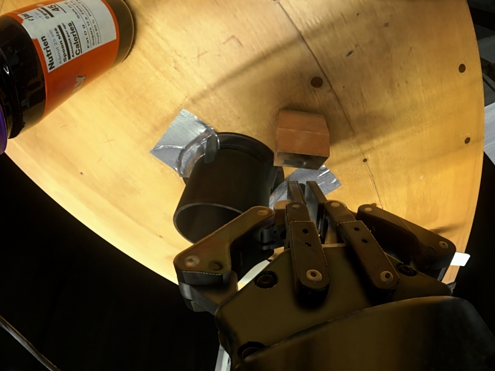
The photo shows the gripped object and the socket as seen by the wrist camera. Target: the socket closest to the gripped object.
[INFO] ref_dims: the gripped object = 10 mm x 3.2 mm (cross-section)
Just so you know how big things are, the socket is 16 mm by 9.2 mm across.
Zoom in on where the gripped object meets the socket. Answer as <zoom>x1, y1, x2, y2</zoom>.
<zoom>230, 120, 330, 220</zoom>
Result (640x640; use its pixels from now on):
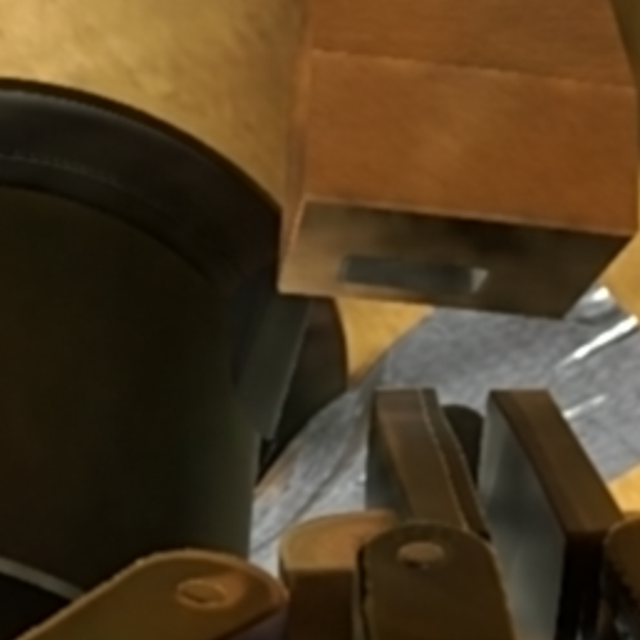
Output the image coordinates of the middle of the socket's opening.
[414, 276]
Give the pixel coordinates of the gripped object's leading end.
[448, 407]
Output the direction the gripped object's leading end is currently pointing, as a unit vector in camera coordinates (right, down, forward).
[0.01, -0.96, 0.27]
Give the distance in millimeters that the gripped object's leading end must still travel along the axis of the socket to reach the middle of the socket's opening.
14.0 mm
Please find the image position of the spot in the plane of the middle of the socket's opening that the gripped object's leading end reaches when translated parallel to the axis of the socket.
[452, 293]
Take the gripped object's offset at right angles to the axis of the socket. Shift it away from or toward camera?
Toward
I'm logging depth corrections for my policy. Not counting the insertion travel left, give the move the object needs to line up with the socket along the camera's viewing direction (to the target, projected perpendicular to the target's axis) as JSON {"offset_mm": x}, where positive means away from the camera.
{"offset_mm": -5.7}
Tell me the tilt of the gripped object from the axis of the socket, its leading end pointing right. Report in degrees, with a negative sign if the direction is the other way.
-5
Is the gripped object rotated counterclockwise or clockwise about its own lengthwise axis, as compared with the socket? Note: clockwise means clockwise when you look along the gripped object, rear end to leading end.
counterclockwise
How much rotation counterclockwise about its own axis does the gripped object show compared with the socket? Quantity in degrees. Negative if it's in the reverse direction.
+12
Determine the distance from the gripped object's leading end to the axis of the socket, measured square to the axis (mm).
7.3 mm
